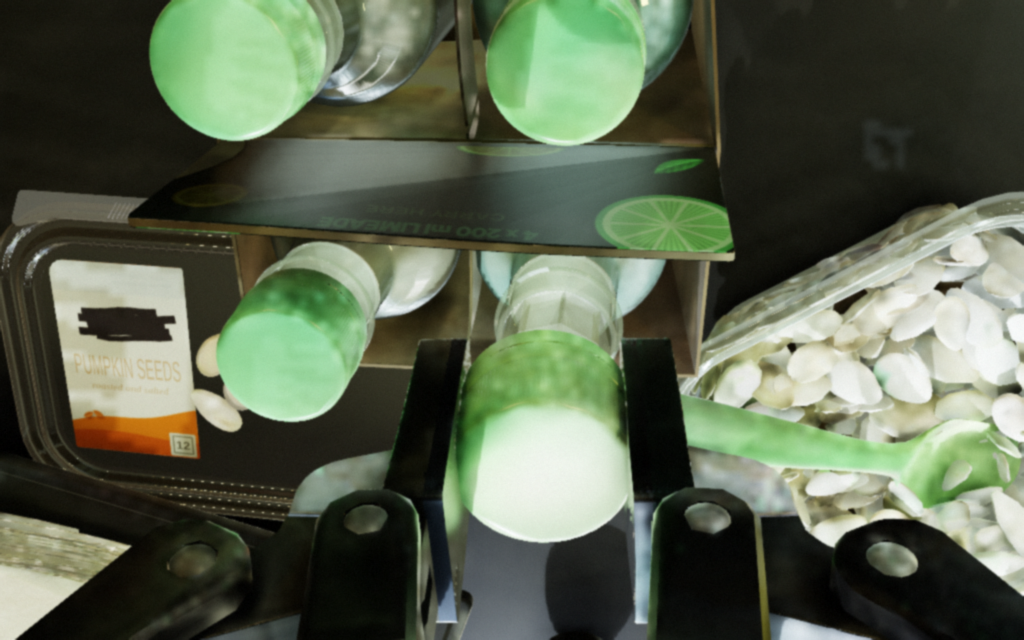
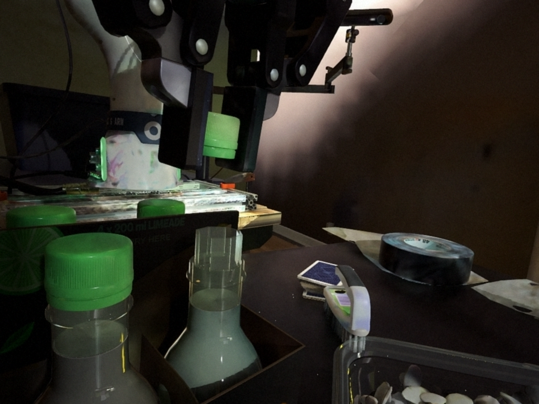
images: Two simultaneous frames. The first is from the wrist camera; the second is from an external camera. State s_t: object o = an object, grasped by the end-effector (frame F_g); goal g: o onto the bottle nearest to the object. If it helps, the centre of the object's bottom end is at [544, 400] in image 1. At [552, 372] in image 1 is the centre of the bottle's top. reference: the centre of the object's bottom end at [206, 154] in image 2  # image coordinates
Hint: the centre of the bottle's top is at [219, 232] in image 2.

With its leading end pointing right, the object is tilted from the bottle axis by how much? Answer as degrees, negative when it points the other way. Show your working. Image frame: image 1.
Leading end at [544, 400]
10 mm back along its center line: [543, 441]
If it were straight, that would be at [539, 437]
The difference has a component of 4.4 px right
At about 7.11 px/mm, that's 4.4 / 7.11 = 0.6 mm
Its back end leans asin(0.6 / 10) = 3° that way, so its leading end points left
Answer: -3
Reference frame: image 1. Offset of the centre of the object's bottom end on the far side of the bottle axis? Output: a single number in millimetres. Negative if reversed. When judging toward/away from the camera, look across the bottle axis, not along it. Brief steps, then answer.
Image 1: leading end at [544, 400], bottle at [552, 372]
Image 2: leading end at [206, 154], bottle at [219, 232]
Let g be the gap along the axis, d the offset away from image 1's camera, and s the offset to the right in image 1
s ≈ -0.7 mm
In image 1 it looks 4.3 mm out along the axis: 0.49 g + 0.87 d = 4.3
In image 2 it looks 34.4 mm out along the axis: 0.96 g - 0.23 d + 0.13 s = 34.4
Solving: g = 32.7 mm, d = -13.5 mm
Answer: -13.5
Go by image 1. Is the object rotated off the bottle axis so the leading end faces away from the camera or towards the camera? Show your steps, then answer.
Leading end at [544, 400]
10 mm back along its center line: [543, 441]
If it were straight, that would be at [539, 437]
The difference has a component of 3.6 px away from the camera
At about 5.98 px/mm, that's 3.6 / 5.98 = 0.6 mm
Its back end leans asin(0.6 / 10) = 3° that way, so its leading end points towards the camera
Answer: towards
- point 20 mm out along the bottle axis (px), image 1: [545, 431]
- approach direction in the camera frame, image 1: [0.10, -0.44, 0.89]
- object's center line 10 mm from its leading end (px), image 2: [209, 131]
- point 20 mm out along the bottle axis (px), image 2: [221, 186]
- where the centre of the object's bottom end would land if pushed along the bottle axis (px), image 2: [203, 225]
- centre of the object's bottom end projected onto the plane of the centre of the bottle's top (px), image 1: [557, 307]
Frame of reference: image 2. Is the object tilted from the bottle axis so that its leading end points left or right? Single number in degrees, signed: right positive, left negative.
-5
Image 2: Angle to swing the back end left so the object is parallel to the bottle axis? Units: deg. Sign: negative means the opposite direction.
5
